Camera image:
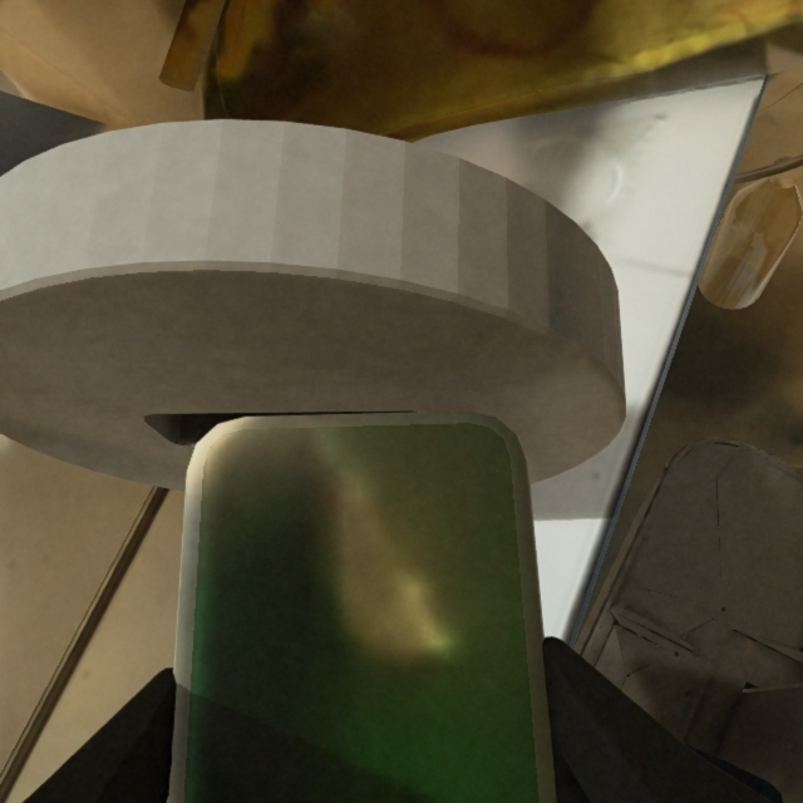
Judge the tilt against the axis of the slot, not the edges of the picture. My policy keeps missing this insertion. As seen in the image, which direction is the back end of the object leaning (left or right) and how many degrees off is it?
Right, 4 degrees
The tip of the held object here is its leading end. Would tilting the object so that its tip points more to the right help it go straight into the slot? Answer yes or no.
yes
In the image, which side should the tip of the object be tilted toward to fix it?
Right
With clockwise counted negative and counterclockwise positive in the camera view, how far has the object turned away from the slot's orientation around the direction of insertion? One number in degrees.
-7°
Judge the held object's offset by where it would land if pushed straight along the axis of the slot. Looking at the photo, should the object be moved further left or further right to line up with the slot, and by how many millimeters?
Further left, 10.6 mm
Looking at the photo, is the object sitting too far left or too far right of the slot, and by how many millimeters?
Too far right, 10.6 mm
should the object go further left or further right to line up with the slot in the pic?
further left
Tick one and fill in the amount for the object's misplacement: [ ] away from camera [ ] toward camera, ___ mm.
Toward camera, 25.6 mm
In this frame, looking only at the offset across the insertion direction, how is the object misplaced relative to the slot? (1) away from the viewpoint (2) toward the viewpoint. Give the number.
2
